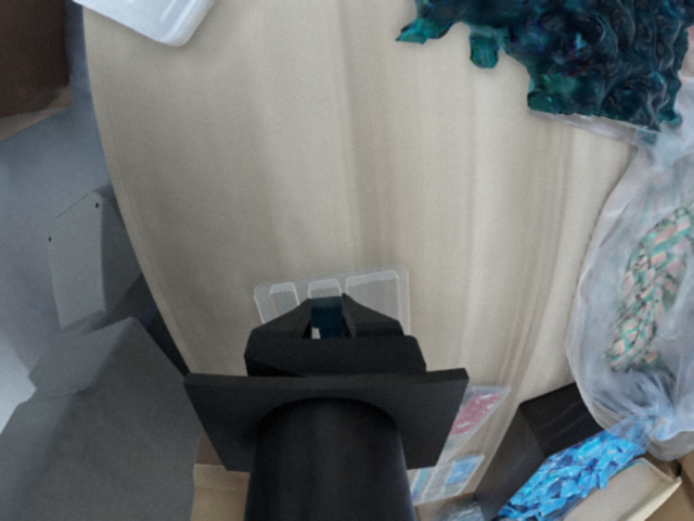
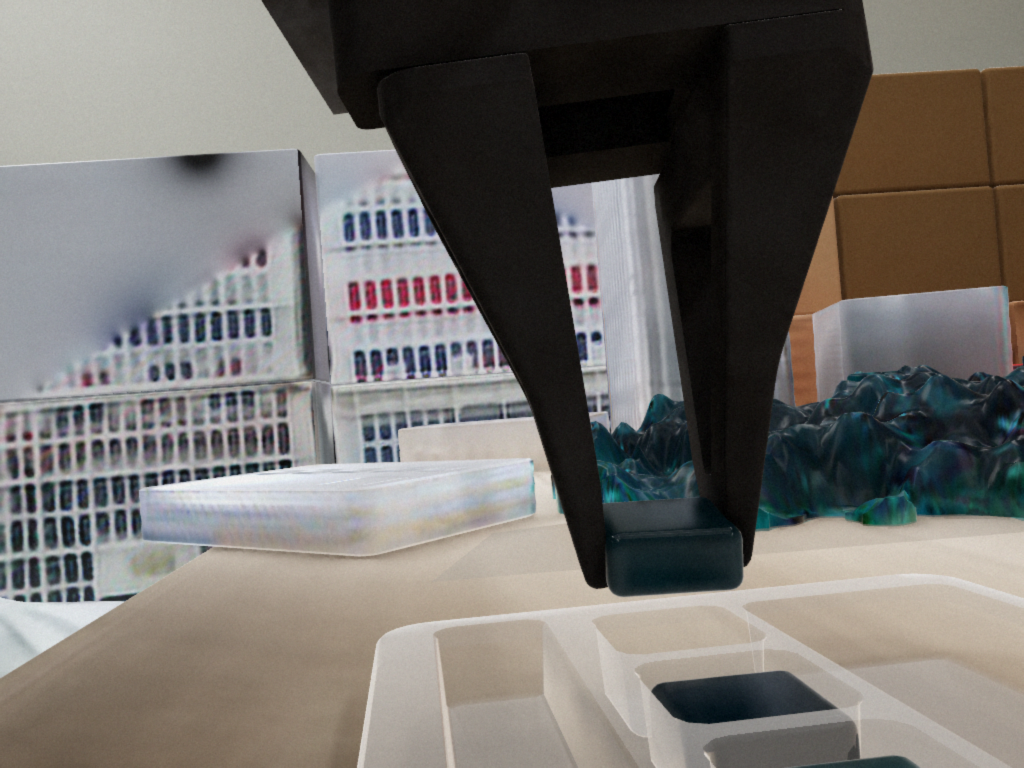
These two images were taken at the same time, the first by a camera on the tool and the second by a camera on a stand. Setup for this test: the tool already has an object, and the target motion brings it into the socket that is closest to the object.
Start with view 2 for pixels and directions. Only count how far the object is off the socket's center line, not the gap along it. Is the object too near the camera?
No
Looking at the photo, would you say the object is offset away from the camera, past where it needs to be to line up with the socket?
Yes
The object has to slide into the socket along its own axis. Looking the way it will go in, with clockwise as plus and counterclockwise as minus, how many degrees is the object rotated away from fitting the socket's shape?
+5.8°
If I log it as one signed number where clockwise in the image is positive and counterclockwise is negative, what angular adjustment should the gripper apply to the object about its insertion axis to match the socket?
-5.8°
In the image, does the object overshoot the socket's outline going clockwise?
Yes.
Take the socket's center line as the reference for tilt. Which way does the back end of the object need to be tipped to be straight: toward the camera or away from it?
The back end needs to be tipped away from the camera.
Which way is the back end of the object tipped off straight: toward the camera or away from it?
The back end is tipped toward the camera.
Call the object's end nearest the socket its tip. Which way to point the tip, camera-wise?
Toward the camera.
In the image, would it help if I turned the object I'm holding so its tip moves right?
Yes
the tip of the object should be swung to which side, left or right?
right
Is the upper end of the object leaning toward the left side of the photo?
No
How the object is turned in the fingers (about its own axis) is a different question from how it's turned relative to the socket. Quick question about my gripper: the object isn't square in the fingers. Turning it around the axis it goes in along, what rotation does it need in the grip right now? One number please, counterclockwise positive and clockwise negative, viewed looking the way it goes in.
-1.5°
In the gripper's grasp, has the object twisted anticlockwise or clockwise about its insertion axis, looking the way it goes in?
Anticlockwise
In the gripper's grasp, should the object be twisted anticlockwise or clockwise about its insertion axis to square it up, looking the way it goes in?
Clockwise
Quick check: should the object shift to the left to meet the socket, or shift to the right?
It should shift to the right.
